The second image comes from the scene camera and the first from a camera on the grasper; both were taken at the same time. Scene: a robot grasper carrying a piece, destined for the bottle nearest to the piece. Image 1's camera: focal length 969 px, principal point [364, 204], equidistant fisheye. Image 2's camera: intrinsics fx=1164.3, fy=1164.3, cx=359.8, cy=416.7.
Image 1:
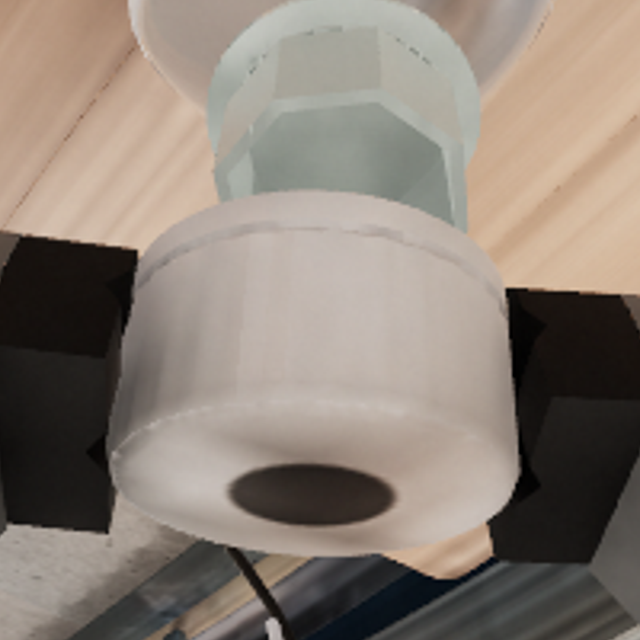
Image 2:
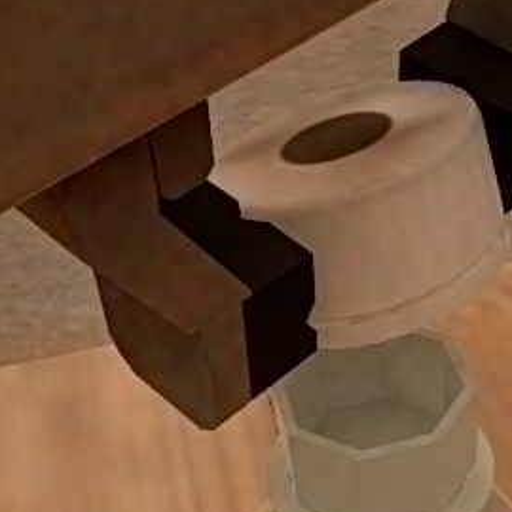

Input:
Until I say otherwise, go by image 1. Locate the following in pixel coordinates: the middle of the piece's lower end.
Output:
[318, 306]
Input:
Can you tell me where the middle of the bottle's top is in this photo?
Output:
[342, 203]
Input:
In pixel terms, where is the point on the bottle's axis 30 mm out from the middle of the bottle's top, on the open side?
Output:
[342, 432]
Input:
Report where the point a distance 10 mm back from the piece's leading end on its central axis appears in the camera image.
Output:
[314, 411]
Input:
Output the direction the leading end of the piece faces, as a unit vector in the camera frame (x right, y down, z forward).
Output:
[0.01, -0.78, 0.63]
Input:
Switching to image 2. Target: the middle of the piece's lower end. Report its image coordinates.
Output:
[378, 274]
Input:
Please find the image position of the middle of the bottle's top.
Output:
[371, 382]
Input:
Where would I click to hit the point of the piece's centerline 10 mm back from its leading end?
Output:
[354, 198]
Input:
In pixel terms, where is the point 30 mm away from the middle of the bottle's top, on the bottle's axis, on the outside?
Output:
[354, 183]
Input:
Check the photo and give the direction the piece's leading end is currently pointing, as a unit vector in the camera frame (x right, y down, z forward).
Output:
[0.27, 0.79, 0.55]
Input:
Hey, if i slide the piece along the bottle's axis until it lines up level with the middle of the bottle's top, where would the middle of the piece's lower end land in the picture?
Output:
[385, 375]
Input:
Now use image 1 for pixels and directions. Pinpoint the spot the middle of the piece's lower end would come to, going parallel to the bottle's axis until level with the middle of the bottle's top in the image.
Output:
[322, 197]
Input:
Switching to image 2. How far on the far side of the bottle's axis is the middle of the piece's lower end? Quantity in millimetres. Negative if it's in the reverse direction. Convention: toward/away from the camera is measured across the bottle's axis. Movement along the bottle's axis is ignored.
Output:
1
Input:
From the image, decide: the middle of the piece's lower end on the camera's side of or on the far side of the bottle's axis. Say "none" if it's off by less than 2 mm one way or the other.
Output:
none
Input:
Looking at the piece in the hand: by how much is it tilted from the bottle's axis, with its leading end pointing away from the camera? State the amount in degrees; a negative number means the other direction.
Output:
-11
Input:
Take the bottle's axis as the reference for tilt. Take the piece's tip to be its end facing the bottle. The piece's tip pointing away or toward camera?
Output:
toward
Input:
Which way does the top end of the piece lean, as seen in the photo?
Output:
Left
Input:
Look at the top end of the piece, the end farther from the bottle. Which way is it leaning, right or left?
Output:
Left
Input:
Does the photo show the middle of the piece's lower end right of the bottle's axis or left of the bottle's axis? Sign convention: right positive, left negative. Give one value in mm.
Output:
2
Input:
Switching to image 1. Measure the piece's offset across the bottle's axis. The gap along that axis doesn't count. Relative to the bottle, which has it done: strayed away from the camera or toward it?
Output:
toward
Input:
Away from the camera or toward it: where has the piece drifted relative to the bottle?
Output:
Toward it
